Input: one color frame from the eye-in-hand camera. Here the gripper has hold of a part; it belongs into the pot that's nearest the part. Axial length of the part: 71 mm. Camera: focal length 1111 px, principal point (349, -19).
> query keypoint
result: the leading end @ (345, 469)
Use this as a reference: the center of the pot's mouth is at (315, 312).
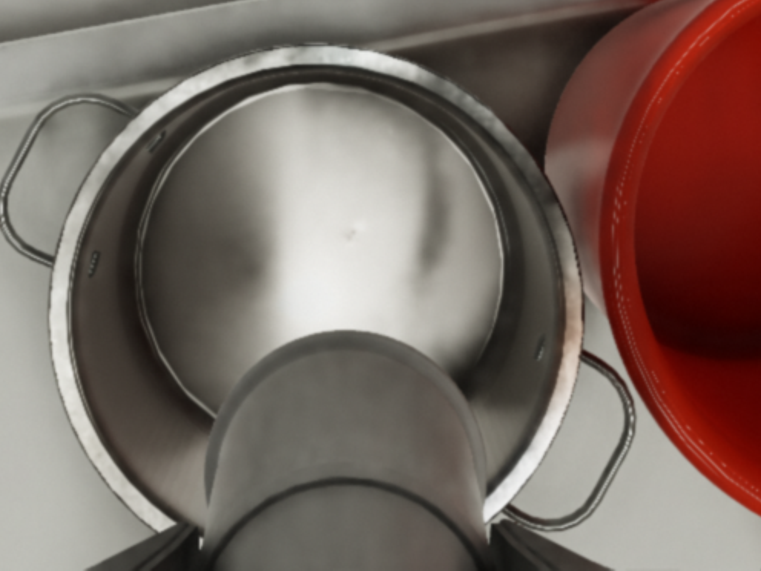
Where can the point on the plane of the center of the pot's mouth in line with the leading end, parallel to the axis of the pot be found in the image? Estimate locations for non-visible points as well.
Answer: (346, 426)
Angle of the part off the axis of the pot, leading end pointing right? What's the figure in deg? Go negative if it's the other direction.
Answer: 0
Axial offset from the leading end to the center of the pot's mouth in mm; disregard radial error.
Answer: Unclear when looking along the axis: about 3 to 25 mm. A side view would settle it.
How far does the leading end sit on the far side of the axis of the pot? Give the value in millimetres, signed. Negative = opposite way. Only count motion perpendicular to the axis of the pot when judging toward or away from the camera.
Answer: 20.1
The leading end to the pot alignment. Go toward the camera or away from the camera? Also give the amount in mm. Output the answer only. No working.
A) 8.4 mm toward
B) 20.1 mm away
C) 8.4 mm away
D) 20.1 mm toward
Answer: D
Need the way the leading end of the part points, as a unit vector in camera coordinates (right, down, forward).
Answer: [0.00, 0.05, 1.00]
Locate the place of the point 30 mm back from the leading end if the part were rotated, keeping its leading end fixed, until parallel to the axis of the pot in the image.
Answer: (344, 556)
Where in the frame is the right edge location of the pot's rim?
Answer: (563, 327)
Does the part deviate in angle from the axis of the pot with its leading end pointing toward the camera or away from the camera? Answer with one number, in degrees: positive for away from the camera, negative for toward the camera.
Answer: 1
